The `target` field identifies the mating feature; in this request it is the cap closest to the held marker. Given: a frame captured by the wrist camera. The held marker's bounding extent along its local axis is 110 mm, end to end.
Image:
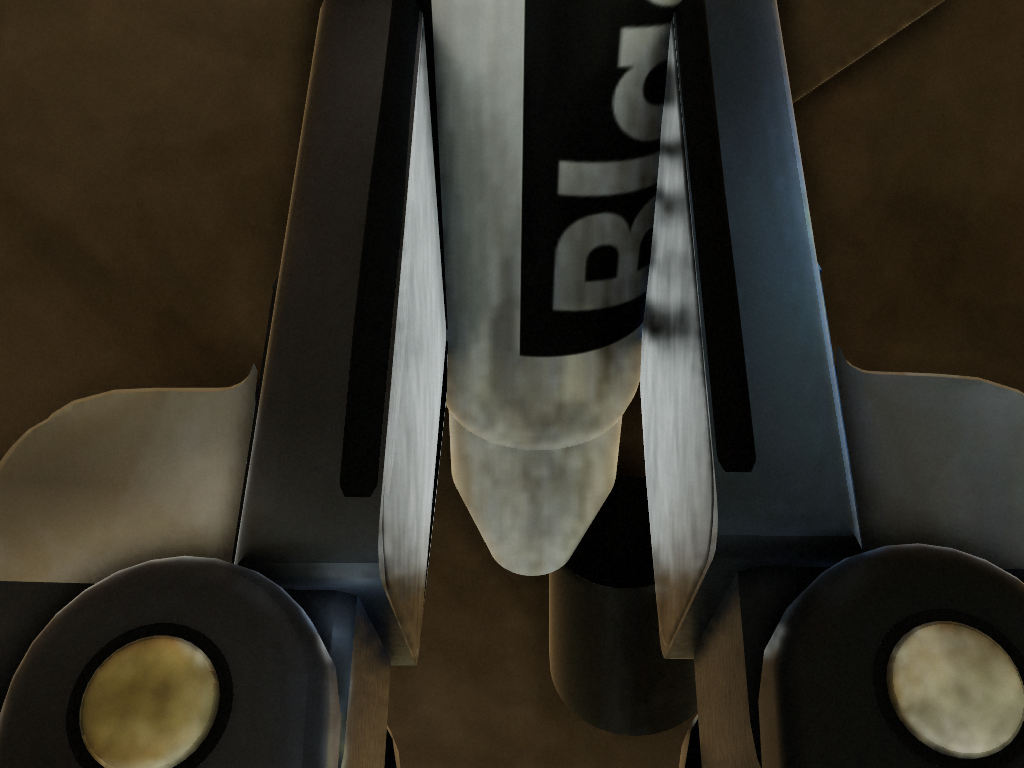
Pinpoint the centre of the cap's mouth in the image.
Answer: (625, 530)

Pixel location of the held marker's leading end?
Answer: (531, 542)

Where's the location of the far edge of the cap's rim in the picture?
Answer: (617, 477)

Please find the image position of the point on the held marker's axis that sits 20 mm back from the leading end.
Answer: (536, 376)

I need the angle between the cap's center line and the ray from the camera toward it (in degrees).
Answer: 41

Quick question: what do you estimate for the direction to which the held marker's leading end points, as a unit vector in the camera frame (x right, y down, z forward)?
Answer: [-0.01, 0.78, 0.63]

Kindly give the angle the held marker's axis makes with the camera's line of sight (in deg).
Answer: 42

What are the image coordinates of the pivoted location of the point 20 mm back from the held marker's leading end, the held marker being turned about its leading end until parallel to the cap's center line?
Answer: (506, 380)

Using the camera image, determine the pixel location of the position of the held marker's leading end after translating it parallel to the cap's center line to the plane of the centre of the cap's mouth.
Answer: (536, 572)

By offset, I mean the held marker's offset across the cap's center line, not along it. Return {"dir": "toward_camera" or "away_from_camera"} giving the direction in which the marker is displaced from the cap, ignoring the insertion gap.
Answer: {"dir": "toward_camera"}

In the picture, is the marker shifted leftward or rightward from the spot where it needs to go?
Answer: It's shifted leftward.

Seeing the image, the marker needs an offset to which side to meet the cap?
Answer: The right

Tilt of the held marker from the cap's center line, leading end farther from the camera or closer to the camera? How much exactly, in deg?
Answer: 1° closer

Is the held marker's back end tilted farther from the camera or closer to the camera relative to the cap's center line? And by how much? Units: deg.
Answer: 1° farther
